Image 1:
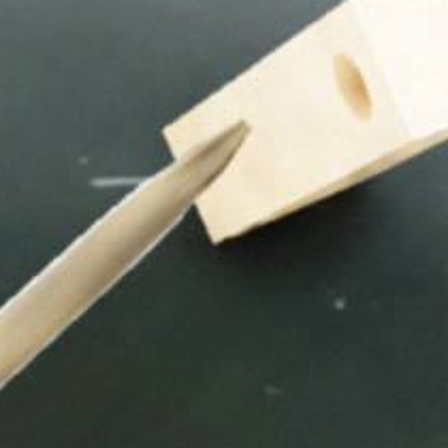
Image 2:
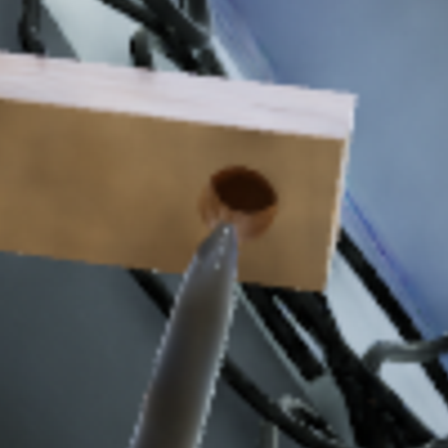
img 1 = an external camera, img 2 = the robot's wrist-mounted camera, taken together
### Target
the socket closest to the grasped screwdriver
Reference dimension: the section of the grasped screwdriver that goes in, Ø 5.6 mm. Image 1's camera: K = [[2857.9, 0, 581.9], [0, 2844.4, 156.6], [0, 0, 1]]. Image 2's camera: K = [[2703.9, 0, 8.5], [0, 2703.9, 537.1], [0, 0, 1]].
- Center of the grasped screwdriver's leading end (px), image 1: (247,123)
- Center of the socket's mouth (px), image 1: (352,87)
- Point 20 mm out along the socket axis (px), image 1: (190,154)
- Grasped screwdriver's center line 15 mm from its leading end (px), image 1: (147,214)
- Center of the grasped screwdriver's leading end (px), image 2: (226,226)
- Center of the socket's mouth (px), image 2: (237,205)
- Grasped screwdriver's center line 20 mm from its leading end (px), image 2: (195,336)
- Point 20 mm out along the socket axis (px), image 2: (220,251)
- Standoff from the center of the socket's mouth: 12.7 mm
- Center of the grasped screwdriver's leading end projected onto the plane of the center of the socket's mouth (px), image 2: (237,198)
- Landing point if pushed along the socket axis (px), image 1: (349,80)
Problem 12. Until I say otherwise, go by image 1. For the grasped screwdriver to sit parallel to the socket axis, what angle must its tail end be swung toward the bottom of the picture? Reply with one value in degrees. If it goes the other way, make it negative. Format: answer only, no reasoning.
-19
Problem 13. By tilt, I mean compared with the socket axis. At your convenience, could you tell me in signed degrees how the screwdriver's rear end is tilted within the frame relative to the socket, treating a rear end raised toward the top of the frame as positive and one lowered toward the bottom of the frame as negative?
-19°
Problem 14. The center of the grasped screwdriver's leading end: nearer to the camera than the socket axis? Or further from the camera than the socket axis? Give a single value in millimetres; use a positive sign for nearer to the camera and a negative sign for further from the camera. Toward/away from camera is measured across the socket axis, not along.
-0.2
